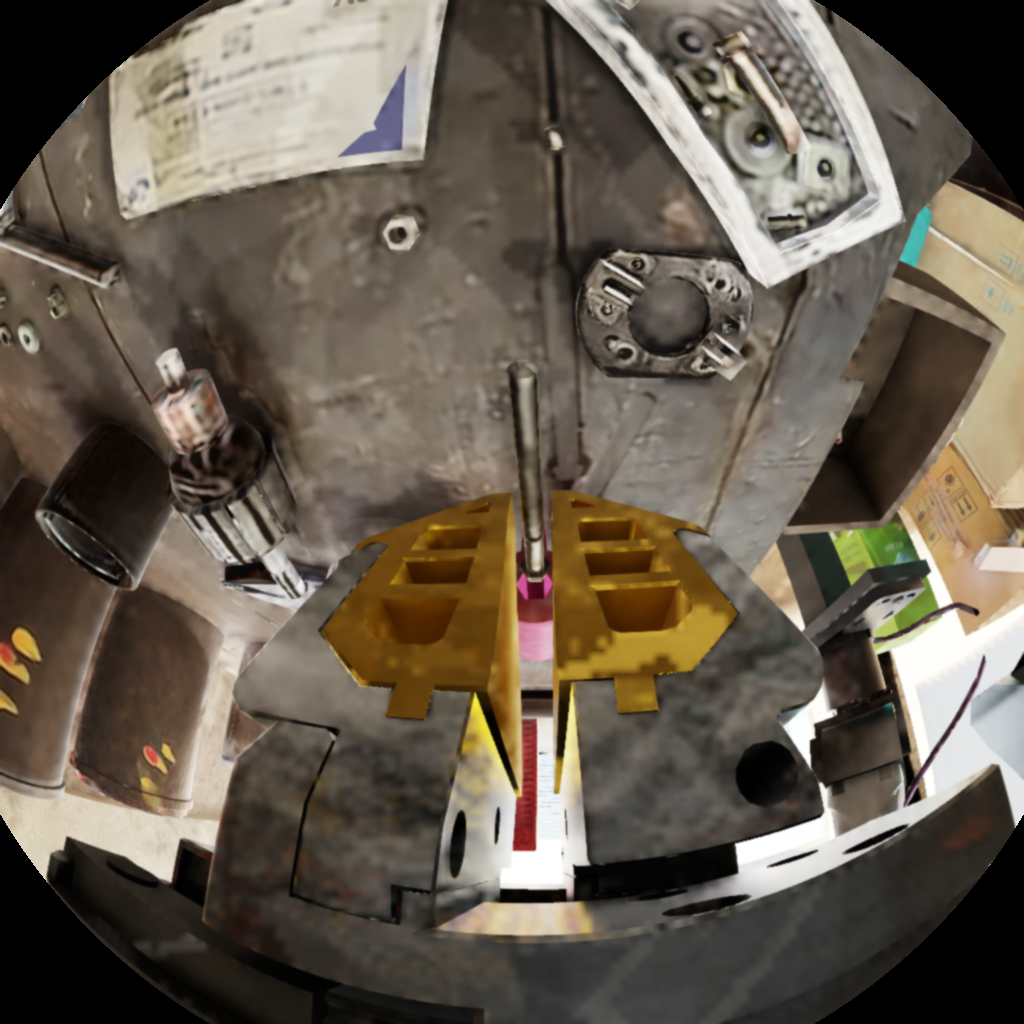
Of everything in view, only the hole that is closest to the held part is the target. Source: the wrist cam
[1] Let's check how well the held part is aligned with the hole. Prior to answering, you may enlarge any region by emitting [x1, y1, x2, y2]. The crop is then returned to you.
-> [460, 500, 590, 630]
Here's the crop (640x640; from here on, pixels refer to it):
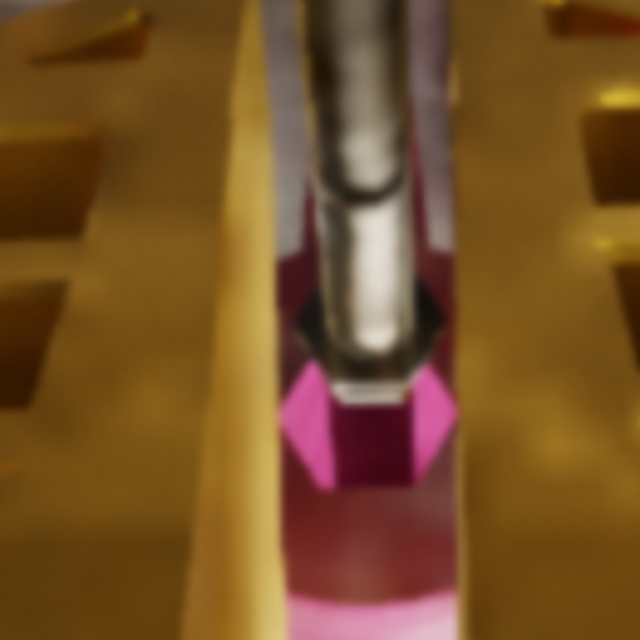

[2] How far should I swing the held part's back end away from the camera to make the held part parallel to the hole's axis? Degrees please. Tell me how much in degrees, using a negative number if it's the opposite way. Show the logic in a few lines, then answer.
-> If it were straight, the held part would be seen about 30° from end-on
It's seen about 25° from end-on
Its back end leans 30 - 25 = 5° closer to the camera, so its leading end points farther from the camera
Final answer: +5

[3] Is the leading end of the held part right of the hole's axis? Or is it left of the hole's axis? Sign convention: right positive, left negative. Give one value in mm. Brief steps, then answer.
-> Leading end at x=372, y=355, hole at x=367, y=413
Gap along the axis ≈ 6.6 mm
Pushed straight in, it lands at x=375, y=409
Its miss has a component of 7.8 px right
Scale that way ≈ 16.35 px/mm
Offset = 7.8 / 16.35 = 0.5 mm
Final answer: +0.5
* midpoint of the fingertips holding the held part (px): x=355, y=31
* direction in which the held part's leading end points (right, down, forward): [0.08, 0.56, 0.83]
